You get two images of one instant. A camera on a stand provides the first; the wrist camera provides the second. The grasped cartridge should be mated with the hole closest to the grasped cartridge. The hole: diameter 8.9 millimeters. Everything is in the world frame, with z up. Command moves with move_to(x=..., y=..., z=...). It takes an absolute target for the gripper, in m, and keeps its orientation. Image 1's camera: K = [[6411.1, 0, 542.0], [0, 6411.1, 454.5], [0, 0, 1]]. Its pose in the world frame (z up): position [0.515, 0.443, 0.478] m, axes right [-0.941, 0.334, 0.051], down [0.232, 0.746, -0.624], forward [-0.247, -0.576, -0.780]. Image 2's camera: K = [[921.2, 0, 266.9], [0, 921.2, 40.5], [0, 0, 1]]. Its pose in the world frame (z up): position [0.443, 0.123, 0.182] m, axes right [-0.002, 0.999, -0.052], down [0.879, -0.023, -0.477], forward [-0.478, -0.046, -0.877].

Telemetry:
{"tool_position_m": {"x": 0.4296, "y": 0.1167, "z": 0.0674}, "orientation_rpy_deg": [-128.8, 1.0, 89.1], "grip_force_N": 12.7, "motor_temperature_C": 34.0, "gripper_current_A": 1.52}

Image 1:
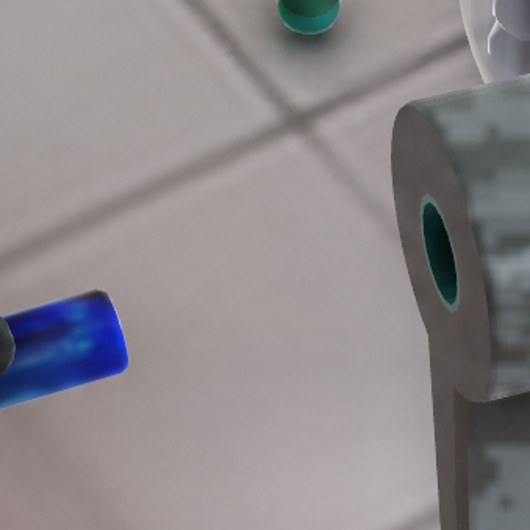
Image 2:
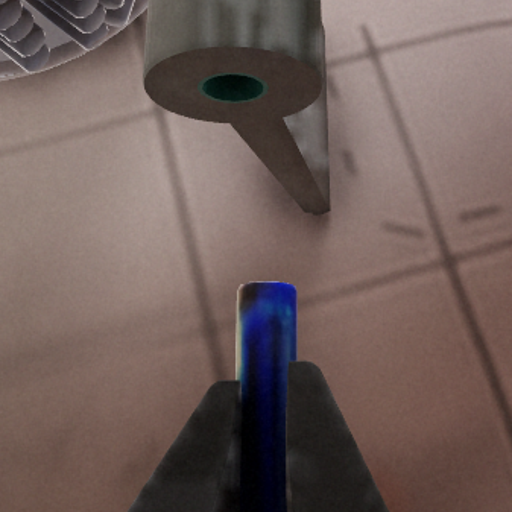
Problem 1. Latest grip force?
12.7 N
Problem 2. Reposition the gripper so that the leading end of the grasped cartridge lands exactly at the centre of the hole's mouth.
move_to(x=0.3991, y=0.1113, z=0.0603)
